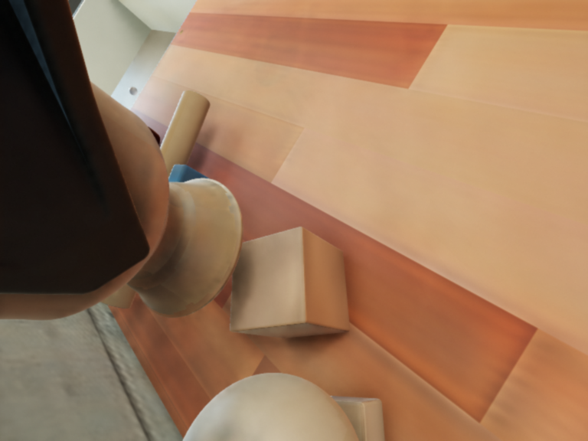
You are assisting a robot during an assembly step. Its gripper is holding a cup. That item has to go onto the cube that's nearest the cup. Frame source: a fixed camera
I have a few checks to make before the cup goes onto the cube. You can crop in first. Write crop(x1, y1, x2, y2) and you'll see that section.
crop(70, 130, 330, 390)
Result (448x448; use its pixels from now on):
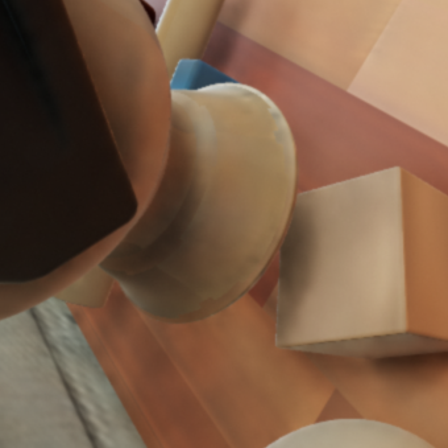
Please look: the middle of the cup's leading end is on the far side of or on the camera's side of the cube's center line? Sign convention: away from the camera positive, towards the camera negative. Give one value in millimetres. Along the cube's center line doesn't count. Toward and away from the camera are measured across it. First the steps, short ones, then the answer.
Leading end at [205, 199], cube at [336, 256]
Gap along the axis ≈ 19.9 mm
Pushed straight on, it lands at [283, 227]
Its miss has a component of 59.8 px away from the camera
Scale that way ≈ 3.9 px/mm
Offset = 59.8 / 3.9 = 15.3 mm
So: +15.3
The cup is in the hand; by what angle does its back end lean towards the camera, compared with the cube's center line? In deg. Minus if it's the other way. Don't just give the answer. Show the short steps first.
If it were straight, the cup would be seen about 53° from end-on
It's seen about 48° from end-on
Its back end leans 53 - 48 = 5° towards the camera, so its leading end points away from the camera
So: +5
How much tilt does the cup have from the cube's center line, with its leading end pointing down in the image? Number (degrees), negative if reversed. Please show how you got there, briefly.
Leading end at [205, 199]
10 mm back along its center line: [159, 183]
If it were straight, that would be at [156, 182]
The difference has a component of 0.4 px down in the image
At about 6.44 px/mm, that's 0.4 / 6.44 = 0.1 mm
Its back end leans asin(0.1 / 10) = 1° that way, so its leading end points up in the image
So: -1
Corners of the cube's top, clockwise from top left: [282, 195], [401, 164], [405, 334], [273, 347]
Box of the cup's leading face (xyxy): [121, 89, 303, 323]
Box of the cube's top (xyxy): [273, 164, 405, 347]
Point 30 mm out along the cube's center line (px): [208, 213]
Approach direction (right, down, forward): [0.54, 0.33, 0.77]
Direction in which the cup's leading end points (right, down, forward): [0.47, 0.31, 0.82]
